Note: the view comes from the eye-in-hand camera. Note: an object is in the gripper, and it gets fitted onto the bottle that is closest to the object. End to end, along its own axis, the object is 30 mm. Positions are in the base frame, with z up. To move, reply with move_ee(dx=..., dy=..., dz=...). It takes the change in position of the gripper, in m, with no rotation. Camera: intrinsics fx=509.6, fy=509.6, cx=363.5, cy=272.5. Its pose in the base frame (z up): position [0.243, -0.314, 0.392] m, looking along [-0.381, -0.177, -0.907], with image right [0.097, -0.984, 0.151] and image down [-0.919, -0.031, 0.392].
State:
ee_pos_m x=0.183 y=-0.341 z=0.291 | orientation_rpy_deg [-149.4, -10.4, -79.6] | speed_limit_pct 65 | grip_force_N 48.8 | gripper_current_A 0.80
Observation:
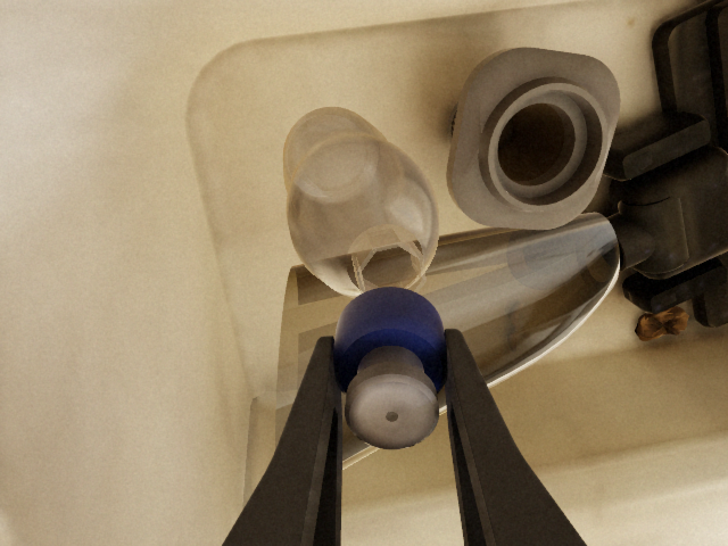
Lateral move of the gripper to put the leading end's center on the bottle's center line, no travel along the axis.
move_ee(dx=0.005, dy=-0.005, dz=0.000)

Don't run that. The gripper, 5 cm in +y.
move_ee(dx=0.000, dy=0.050, dz=0.000)
